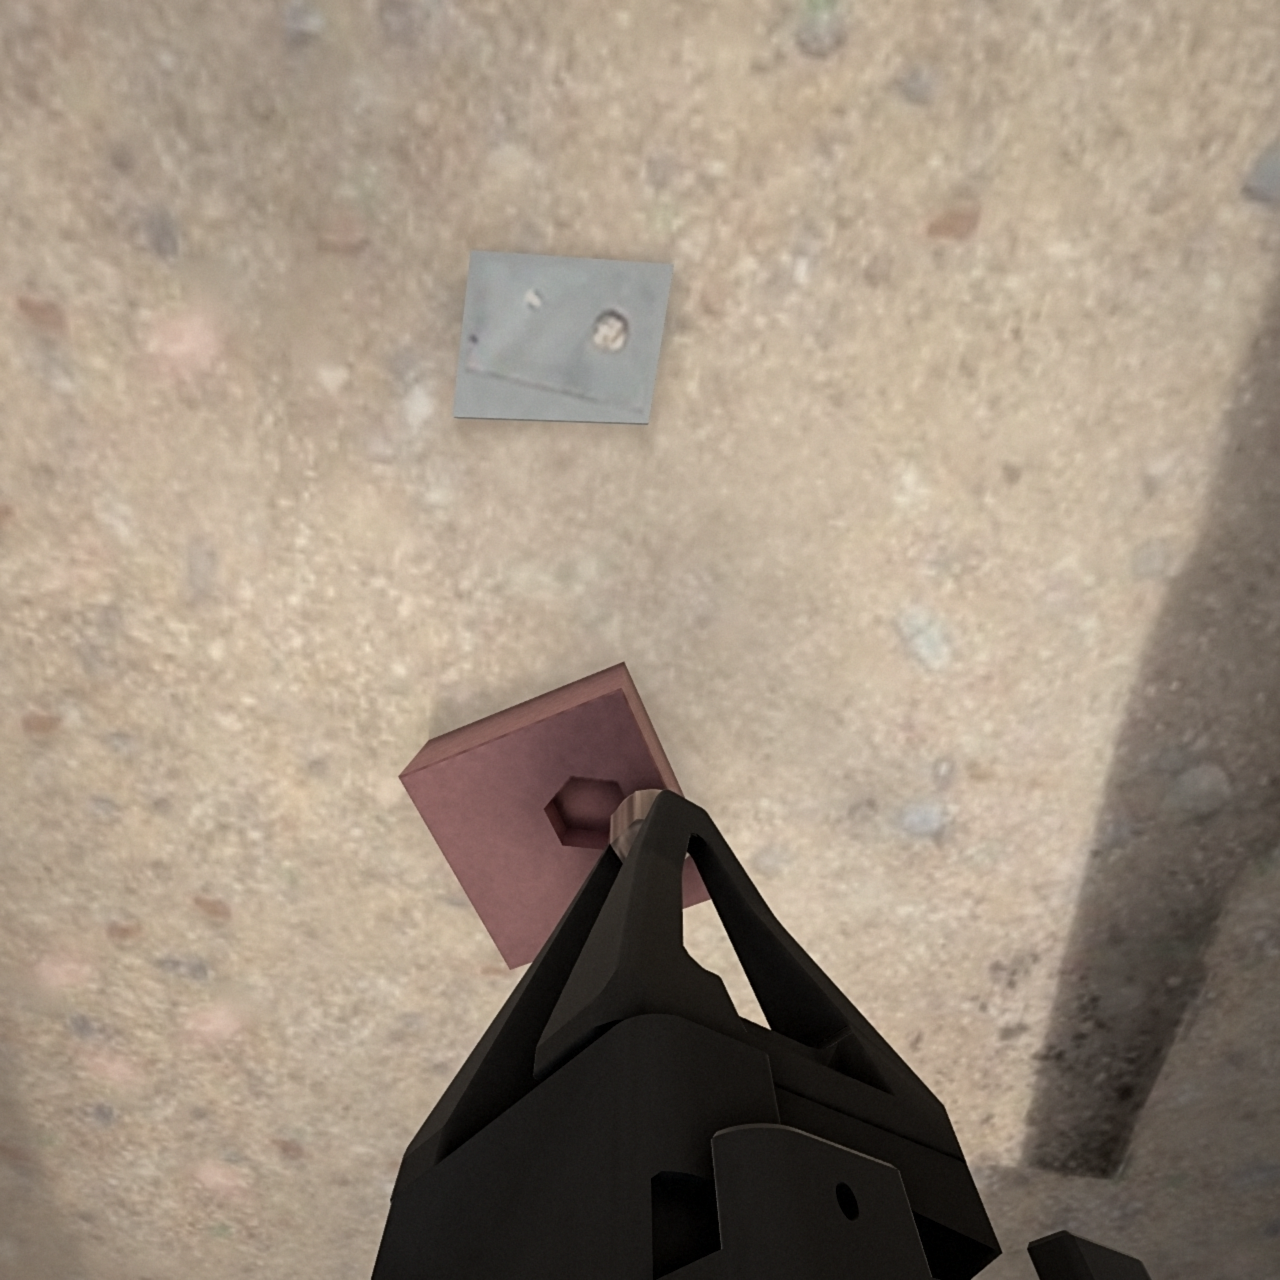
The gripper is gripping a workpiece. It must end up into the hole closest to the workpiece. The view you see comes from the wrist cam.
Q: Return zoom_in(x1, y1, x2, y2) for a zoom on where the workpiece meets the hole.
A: zoom_in(440, 630, 800, 990)
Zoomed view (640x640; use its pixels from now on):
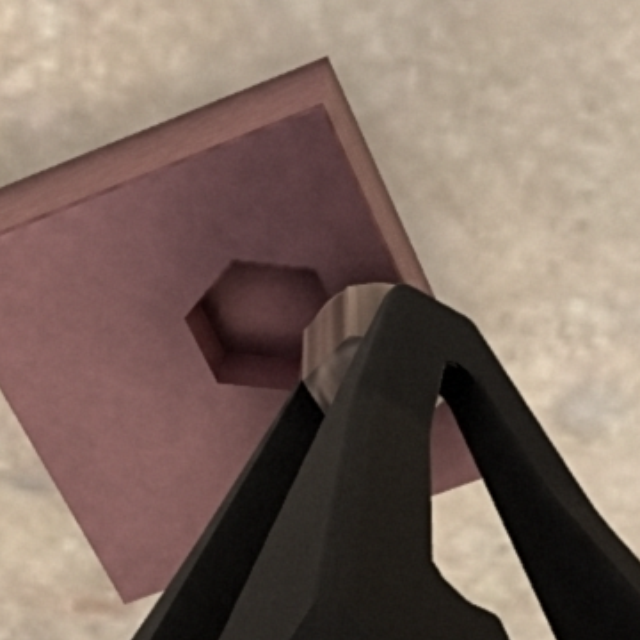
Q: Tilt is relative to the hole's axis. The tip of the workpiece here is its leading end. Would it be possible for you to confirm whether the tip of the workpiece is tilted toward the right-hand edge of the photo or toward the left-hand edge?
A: It is tilted toward the left-hand edge.
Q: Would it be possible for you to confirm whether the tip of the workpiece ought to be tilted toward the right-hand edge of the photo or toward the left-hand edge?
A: It ought to be tilted toward the right-hand edge.
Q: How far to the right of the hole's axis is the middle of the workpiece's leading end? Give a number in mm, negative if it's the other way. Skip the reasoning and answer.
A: 17.6
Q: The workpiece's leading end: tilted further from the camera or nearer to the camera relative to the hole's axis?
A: nearer
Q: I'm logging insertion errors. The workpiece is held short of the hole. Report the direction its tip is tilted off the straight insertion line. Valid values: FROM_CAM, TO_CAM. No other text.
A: TO_CAM
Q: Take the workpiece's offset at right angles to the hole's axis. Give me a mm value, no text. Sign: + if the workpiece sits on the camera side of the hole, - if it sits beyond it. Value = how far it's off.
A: 8.9
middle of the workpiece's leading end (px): [375, 327]
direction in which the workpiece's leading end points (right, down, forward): [-0.03, -0.50, 0.87]
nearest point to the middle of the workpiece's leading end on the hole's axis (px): [258, 371]
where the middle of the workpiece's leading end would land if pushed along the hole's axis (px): [374, 285]
